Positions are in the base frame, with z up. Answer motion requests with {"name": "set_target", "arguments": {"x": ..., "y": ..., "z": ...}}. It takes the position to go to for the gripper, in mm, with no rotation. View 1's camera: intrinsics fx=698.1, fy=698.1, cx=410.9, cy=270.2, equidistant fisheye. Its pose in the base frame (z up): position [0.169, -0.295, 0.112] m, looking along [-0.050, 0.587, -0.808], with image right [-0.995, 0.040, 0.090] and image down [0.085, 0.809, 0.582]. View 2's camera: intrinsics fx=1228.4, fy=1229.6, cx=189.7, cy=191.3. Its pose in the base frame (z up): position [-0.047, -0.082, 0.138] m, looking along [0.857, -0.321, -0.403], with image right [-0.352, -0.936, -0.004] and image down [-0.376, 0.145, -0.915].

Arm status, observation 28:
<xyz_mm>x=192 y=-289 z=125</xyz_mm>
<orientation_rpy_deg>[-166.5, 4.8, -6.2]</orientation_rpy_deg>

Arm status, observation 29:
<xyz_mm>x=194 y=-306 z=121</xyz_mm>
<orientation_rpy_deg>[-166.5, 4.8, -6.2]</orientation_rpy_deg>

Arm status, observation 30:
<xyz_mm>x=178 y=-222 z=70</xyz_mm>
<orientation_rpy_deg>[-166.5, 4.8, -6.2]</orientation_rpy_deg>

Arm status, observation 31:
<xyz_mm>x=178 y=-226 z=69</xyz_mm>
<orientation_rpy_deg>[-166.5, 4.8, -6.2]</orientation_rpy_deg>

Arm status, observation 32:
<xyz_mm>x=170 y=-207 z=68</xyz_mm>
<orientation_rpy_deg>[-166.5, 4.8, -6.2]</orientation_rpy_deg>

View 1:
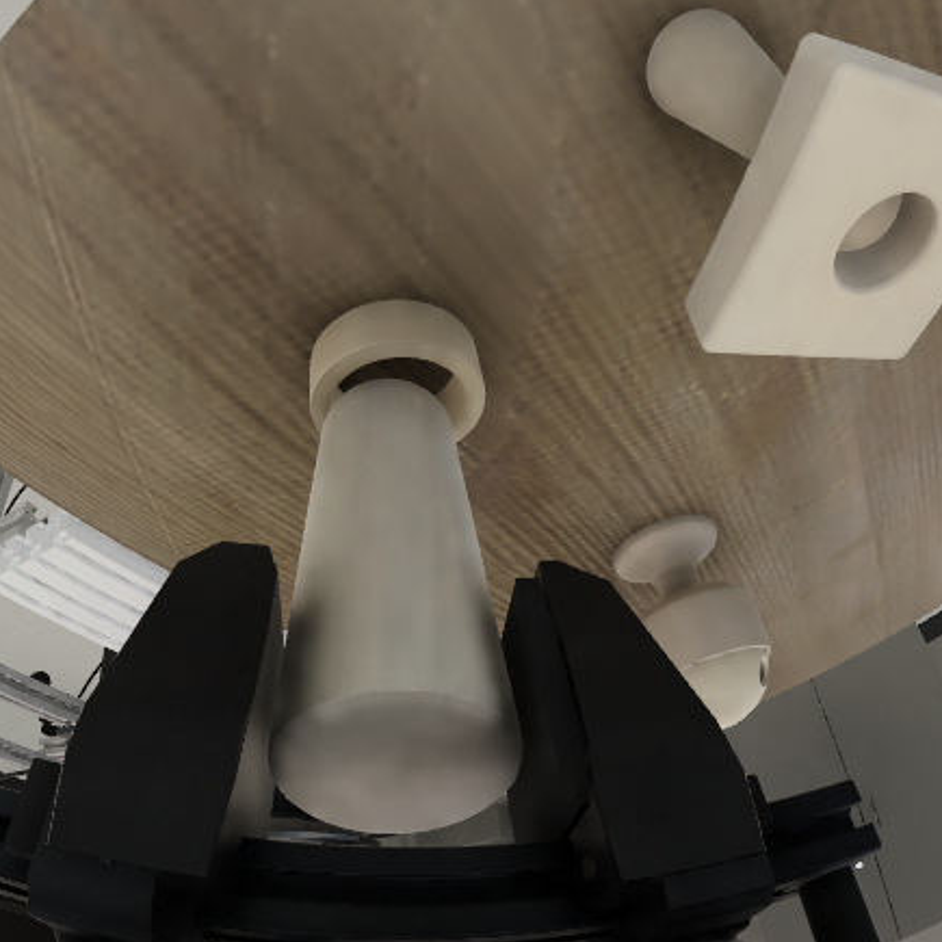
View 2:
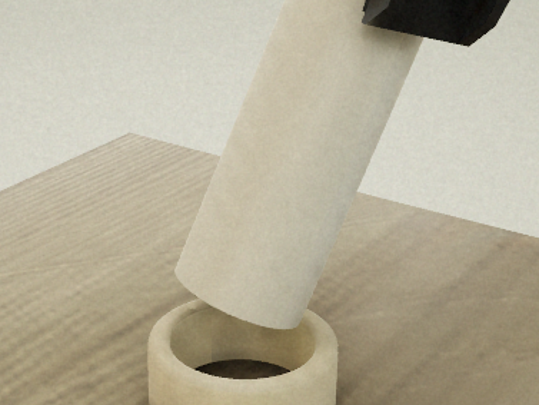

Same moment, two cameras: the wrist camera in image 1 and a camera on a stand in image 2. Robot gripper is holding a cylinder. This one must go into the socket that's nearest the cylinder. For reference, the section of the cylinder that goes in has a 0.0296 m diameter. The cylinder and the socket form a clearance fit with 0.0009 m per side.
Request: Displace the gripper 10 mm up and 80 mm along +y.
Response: {"name": "set_target", "arguments": {"x": 170, "y": -127, "z": 78}}
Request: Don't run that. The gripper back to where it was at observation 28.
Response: {"name": "set_target", "arguments": {"x": 192, "y": -289, "z": 125}}
